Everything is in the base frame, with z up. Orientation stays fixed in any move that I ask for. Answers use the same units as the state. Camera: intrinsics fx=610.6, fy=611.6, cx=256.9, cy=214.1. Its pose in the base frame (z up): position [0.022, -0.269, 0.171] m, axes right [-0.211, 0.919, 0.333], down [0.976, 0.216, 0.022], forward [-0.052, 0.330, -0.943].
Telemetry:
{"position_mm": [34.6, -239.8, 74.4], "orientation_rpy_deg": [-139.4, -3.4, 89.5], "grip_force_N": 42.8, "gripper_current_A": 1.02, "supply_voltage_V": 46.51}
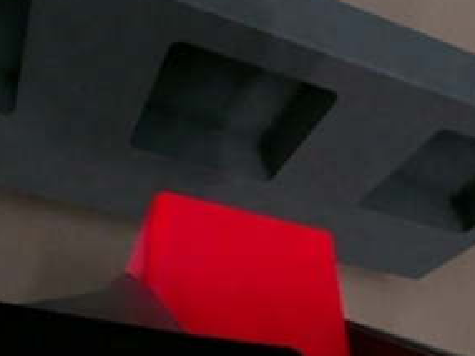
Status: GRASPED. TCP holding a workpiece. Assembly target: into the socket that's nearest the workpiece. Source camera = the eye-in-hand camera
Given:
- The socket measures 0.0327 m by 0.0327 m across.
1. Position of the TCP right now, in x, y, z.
[34.6, -239.8, 74.4]
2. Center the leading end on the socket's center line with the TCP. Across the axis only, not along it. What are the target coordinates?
[33.7, -240.0, 76.0]
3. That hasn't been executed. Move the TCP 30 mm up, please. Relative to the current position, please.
[0.0, 0.0, 30.0]
